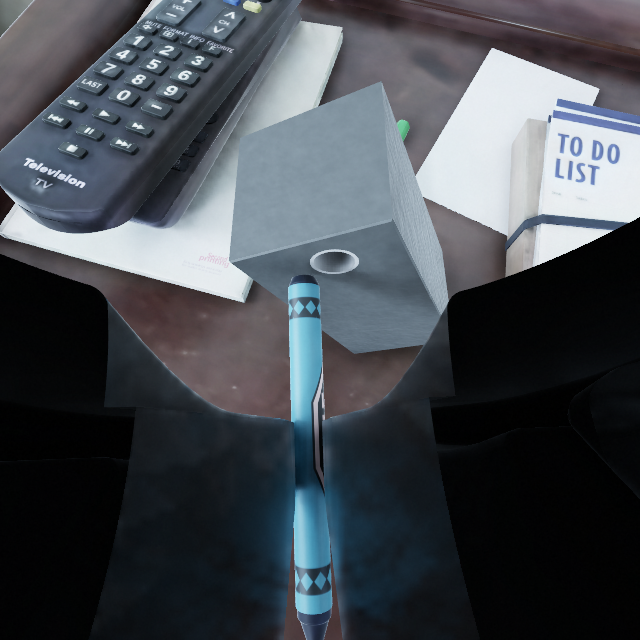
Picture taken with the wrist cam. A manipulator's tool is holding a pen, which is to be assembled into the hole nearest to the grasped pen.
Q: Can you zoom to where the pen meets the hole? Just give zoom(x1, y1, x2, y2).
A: zoom(170, 180, 370, 380)
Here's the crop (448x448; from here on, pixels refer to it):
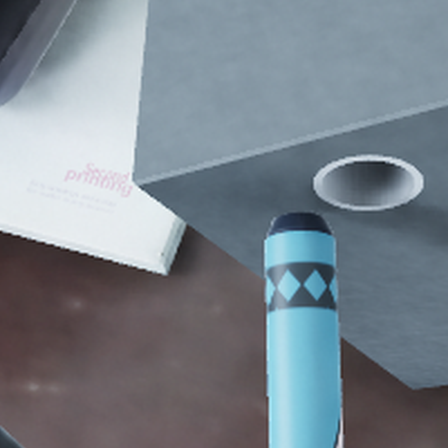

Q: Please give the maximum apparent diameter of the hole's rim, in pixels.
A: 93 px

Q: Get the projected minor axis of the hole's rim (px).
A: 46 px

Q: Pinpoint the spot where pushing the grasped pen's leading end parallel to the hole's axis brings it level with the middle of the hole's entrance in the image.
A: [299, 185]

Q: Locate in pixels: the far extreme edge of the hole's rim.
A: [366, 206]

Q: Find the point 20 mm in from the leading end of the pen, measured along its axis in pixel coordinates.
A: [304, 389]

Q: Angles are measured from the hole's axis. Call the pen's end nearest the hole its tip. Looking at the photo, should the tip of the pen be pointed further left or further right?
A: It should be pointed further right.

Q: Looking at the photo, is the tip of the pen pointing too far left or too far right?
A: It's pointing too far left.

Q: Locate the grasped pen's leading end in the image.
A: [299, 215]

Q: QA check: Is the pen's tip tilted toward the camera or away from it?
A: The tip is tilted 9° toward the camera.

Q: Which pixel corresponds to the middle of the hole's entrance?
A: [368, 184]

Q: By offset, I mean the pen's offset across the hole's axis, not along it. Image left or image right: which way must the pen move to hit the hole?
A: Image right

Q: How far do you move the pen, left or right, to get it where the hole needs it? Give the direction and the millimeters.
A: 8.0 mm right

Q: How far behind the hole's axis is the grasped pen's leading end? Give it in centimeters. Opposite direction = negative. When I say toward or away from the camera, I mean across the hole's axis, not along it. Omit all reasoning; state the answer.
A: 0.03

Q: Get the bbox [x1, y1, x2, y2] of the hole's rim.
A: [321, 160, 414, 206]

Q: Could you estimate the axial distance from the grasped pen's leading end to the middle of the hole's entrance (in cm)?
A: 0.39 cm
